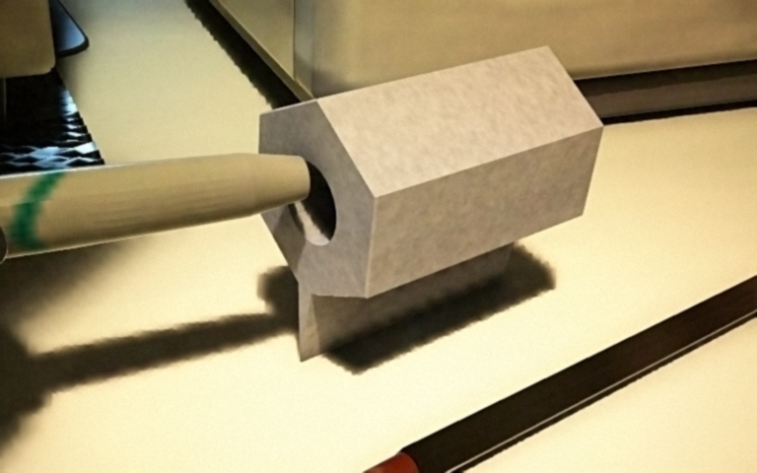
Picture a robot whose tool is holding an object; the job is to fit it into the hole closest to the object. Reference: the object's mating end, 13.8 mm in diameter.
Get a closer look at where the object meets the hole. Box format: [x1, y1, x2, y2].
[60, 0, 400, 340]
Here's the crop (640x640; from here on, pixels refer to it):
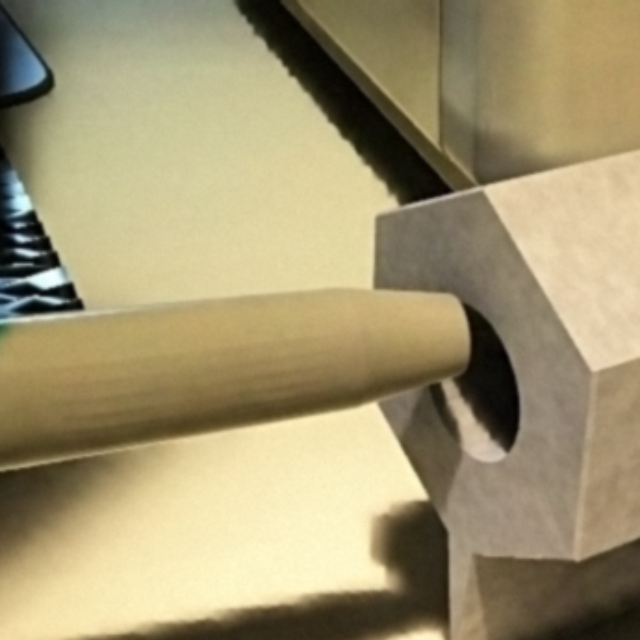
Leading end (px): [456, 333]
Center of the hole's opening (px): [470, 382]
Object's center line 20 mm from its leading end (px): [268, 358]
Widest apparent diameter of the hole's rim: 166 px
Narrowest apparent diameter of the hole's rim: 86 px
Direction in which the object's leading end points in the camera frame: [0.90, -0.15, 0.41]
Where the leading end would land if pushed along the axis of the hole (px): [475, 328]
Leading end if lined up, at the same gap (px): [452, 387]
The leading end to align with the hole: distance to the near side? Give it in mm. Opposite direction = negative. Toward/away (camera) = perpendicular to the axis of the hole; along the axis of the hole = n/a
-4.0
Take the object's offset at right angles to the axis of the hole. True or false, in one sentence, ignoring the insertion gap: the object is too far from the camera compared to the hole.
False, it is not too far from the camera.
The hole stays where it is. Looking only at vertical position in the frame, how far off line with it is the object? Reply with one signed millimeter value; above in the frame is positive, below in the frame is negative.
+5.3 mm
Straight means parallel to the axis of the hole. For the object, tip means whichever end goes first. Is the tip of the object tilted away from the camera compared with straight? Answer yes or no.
no
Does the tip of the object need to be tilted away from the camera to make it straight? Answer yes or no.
yes
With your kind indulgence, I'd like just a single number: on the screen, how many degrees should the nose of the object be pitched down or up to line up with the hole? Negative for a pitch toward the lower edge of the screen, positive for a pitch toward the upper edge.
+8°
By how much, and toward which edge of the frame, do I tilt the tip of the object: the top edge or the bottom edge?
8° toward the top edge
